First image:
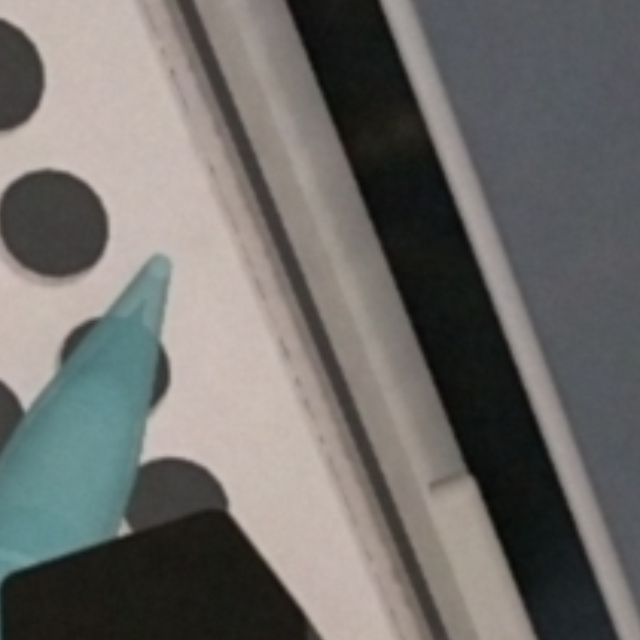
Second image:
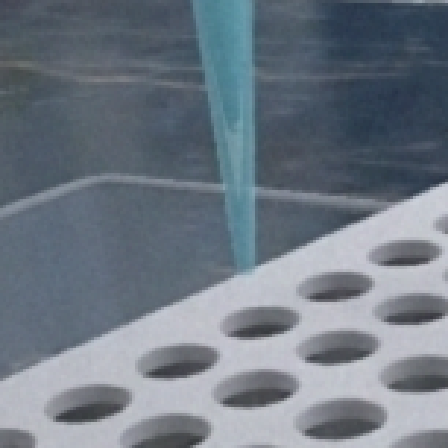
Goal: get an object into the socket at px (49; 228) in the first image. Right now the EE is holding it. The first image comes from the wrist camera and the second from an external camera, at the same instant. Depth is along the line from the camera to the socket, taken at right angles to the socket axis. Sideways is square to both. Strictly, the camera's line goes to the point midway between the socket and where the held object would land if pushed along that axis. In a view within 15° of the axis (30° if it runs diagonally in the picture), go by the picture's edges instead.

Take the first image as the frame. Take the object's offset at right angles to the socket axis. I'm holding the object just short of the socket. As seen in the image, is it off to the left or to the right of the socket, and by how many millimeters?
To the right, 7.3 mm
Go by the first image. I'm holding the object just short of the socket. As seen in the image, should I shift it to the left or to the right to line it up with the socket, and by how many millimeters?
To the left, 7.3 mm
